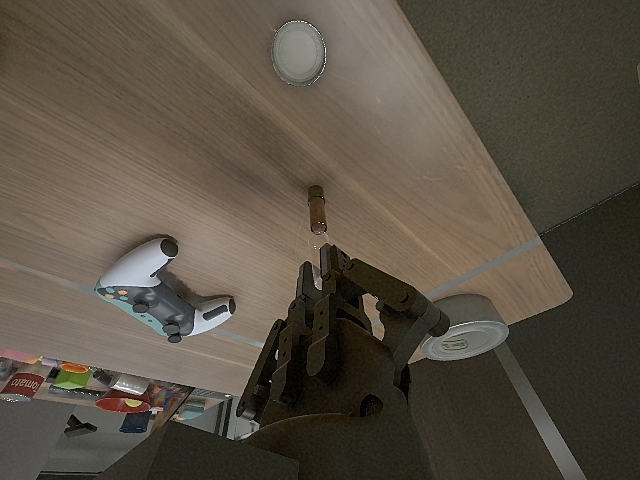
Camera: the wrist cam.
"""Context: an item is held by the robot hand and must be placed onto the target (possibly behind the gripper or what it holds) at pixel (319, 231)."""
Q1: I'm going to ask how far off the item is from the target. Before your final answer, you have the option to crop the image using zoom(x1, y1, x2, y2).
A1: zoom(260, 190, 360, 290)
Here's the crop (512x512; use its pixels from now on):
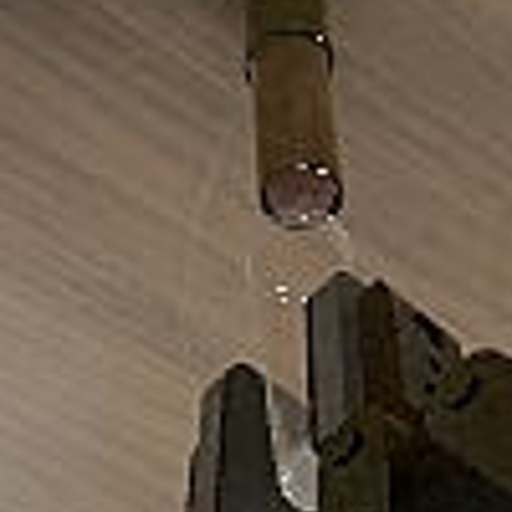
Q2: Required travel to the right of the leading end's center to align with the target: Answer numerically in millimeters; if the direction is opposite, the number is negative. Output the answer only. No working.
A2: 1.5
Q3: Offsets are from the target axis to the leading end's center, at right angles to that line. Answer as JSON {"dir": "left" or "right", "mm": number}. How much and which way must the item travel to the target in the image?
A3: {"dir": "right", "mm": 1.5}
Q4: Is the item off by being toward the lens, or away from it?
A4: Away from the lens, 5.9 mm.
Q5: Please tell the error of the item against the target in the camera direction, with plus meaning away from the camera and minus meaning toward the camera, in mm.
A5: +5.9 mm
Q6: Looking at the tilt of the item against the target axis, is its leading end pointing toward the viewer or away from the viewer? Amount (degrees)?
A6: 5 deg away
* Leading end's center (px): x=296, y=250
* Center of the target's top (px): x=302, y=210
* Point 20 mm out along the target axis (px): x=309, y=292
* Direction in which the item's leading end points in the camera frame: [-0.12, -0.61, 0.78]
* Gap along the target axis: 3.8 mm
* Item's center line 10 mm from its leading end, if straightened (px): x=300, y=291
